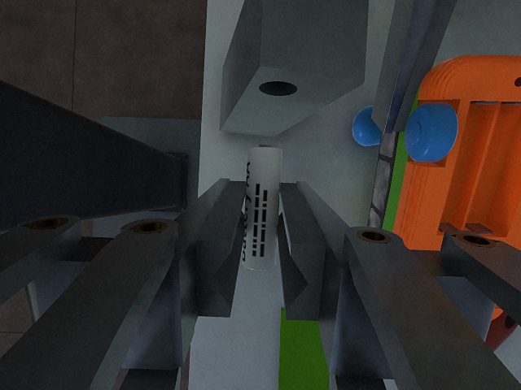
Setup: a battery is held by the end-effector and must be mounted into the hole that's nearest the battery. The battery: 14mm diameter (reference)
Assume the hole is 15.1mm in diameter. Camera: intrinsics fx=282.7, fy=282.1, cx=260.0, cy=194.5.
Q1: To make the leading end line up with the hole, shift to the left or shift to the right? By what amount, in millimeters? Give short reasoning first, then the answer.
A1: Leading end at [265, 145], hole at [277, 89]
Gap along the axis ≈ 21.7 mm
Pushed straight in, it lands at [268, 91]
Its miss has a component of 9.6 px to the left
Scale that way ≈ 2.52 px/mm
Offset = 9.6 / 2.52 = 3.8 mm
Final answer: Right, 3.8 mm
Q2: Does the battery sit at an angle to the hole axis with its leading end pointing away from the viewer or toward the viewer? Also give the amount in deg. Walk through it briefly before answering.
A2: If it were straight, the battery would be seen about 80° from end-on
It's seen about 86° from end-on
Its rear end leans 86 - 80 = 6° away from the viewer, so its leading end points toward the viewer
Final answer: Toward, 6°
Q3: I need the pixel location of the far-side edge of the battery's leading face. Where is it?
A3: [265, 146]
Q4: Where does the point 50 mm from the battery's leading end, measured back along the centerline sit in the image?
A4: [258, 265]
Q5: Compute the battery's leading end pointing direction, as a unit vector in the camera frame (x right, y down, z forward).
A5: [0.05, -0.99, -0.10]
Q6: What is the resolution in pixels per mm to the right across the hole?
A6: 2.6
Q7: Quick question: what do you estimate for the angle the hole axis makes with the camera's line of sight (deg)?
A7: 69°
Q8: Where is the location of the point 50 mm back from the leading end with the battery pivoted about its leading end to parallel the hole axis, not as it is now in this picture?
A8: [258, 268]
